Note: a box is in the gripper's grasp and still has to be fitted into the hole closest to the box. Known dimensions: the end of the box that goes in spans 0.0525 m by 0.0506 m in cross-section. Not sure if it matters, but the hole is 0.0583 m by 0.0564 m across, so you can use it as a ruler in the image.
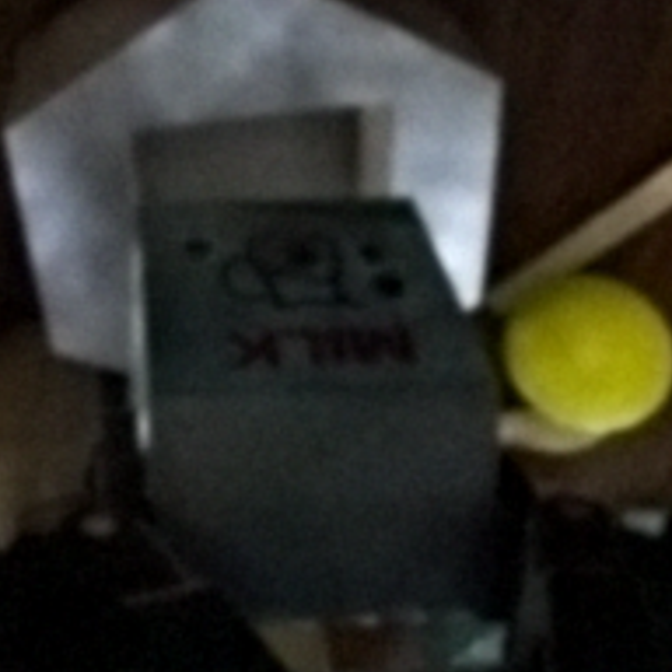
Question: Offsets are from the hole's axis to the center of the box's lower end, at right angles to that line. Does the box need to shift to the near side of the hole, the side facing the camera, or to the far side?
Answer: far
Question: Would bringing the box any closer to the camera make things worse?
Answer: Yes
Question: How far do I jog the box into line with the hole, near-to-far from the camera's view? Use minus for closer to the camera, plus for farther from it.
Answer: +4.8 mm
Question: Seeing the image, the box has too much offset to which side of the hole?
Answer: The left
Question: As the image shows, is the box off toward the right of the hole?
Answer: No
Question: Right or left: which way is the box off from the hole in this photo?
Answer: It's off to the left.
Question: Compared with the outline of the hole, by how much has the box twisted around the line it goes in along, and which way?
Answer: Clockwise, 7°.
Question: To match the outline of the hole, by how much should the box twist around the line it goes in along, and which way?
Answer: Anticlockwise, 7°.
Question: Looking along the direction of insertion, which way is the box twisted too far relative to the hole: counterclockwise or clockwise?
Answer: clockwise
